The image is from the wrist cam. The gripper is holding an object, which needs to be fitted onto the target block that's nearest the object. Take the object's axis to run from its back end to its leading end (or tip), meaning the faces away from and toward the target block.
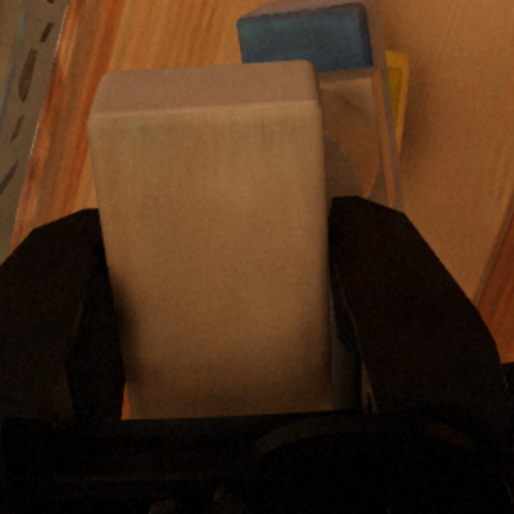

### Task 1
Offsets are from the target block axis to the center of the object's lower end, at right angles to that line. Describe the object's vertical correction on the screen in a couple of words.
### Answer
Move it down
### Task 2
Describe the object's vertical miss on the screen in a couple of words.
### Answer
Too far up
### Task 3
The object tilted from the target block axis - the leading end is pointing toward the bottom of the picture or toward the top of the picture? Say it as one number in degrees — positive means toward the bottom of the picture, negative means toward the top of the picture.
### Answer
-13
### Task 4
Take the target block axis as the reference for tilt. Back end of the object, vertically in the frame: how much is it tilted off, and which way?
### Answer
13°, down
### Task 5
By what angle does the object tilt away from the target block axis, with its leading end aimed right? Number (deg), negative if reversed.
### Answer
-14
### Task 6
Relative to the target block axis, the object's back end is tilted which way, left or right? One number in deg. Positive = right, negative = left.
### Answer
+14
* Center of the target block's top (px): (282, 195)
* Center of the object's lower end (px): (223, 256)
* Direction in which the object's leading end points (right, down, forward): [0.00, -0.37, 0.93]
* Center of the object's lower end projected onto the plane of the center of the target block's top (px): (279, 181)
